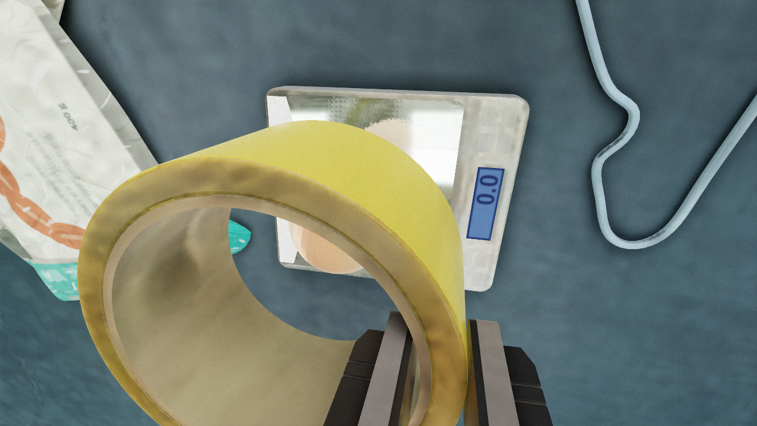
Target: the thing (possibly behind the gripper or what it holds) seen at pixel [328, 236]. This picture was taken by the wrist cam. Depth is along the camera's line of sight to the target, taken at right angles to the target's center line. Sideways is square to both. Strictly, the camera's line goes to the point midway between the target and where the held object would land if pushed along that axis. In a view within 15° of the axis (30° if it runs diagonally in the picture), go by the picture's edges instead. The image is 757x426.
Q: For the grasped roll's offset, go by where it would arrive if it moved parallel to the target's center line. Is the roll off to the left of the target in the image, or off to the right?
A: It's off to the right.
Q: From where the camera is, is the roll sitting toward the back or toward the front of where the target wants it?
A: back
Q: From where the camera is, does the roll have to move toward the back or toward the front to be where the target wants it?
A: front
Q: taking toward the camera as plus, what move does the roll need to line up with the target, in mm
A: +3 mm
